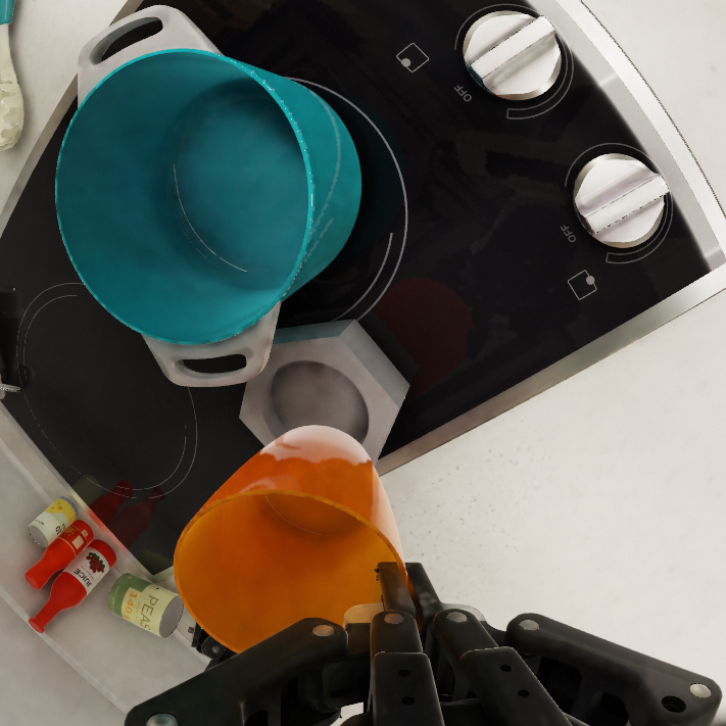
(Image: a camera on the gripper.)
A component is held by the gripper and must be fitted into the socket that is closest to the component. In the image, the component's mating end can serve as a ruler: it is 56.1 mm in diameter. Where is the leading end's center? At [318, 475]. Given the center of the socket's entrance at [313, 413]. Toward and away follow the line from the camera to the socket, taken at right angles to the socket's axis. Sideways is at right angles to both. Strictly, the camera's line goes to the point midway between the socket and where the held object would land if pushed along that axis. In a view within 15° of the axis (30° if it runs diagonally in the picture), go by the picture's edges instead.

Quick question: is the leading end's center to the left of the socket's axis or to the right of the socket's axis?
Right
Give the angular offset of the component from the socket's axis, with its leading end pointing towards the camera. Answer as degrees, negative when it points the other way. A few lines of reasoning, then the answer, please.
Leading end at [318, 475]
50 mm back along its center line: [300, 541]
If it were straight, that would be at [273, 548]
The difference has a component of 17.8 px nearer to the camera
At about 1.76 px/mm, that's 17.8 / 1.76 = 10.1 mm
Its back end leans asin(10.1 / 50) = 12° that way, so its leading end points further from the camera
Answer: -12
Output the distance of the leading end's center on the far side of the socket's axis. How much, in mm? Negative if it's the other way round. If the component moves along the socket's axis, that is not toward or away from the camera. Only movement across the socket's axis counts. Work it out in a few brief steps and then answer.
Leading end at [318, 475], socket at [313, 413]
Gap along the axis ≈ 32.6 mm
Pushed straight in, it lands at [340, 439]
Its miss has a component of 6.3 px further from the camera
Scale that way ≈ 1.64 px/mm
Offset = 6.3 / 1.64 = 3.8 mm
Answer: +3.8
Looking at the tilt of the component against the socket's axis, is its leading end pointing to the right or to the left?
Left
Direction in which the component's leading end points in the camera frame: [0.17, -0.44, 0.88]
